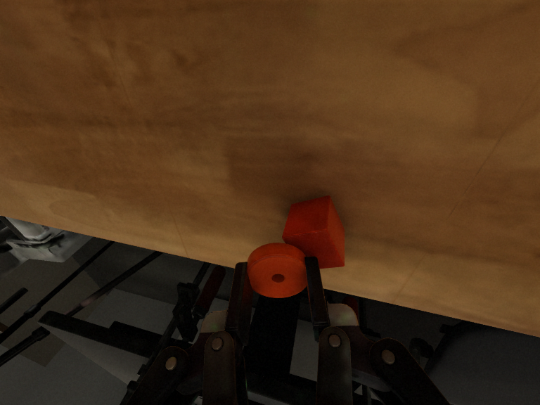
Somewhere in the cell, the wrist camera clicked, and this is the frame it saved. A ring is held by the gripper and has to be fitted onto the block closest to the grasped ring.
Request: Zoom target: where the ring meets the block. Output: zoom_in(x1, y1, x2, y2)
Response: zoom_in(190, 150, 410, 370)
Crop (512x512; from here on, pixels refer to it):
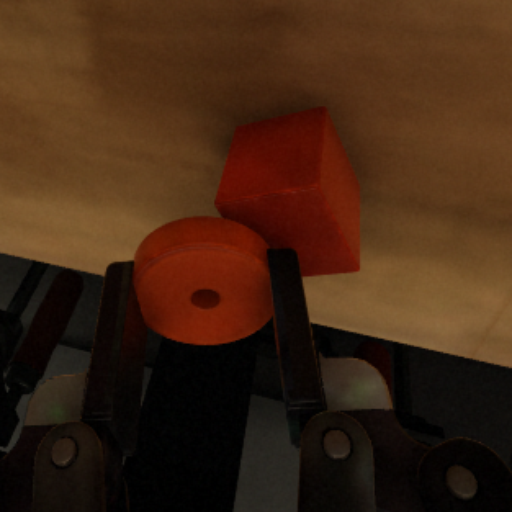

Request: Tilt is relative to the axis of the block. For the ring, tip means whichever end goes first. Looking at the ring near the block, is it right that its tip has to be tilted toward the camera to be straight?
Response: Yes

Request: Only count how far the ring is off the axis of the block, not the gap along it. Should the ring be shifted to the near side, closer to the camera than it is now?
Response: Yes

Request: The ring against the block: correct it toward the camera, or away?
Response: toward the camera

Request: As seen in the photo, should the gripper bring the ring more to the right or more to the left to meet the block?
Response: It should bring it more to the right.

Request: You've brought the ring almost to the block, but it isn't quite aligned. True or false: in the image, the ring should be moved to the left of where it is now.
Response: False
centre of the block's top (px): (286, 239)
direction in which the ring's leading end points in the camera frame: [0.03, -0.52, 0.85]
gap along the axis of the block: 0.0086 m
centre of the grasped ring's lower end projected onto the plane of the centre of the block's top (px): (211, 242)
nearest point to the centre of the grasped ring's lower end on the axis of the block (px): (282, 266)
